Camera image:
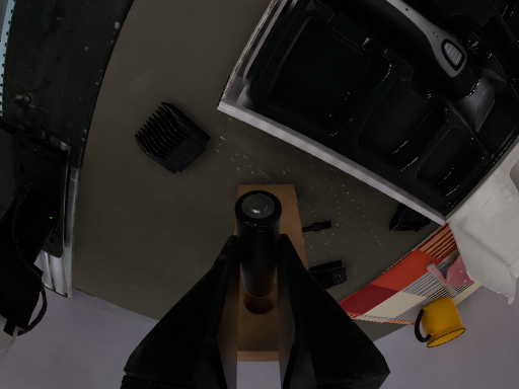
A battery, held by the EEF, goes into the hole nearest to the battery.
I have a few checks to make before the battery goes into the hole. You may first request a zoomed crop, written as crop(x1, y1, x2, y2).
crop(160, 180, 340, 360)
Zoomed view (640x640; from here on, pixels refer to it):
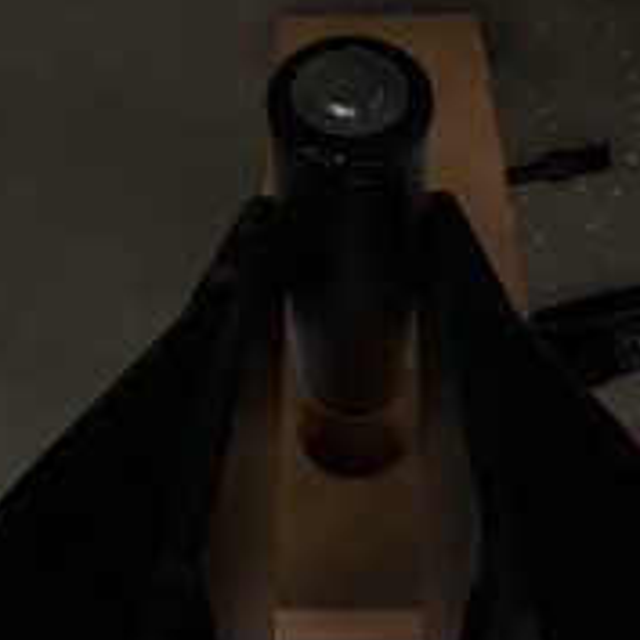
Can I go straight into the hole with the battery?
Not yet. Swing the battery's rear end 4.8° further from the camera, pivoting on its leading end. Shift the battery 2 mm nearer to the camera. Then push it straight in.
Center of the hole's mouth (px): (354, 427)
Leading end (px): (353, 369)
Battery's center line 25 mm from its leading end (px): (352, 292)
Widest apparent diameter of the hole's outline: 113 px
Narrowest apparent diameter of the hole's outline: 99 px
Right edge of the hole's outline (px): (411, 426)
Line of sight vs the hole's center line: 27.1°
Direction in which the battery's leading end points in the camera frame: [0.01, 0.71, 0.71]
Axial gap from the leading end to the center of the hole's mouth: 18 mm
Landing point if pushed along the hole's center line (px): (354, 419)
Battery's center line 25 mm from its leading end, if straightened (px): (352, 280)
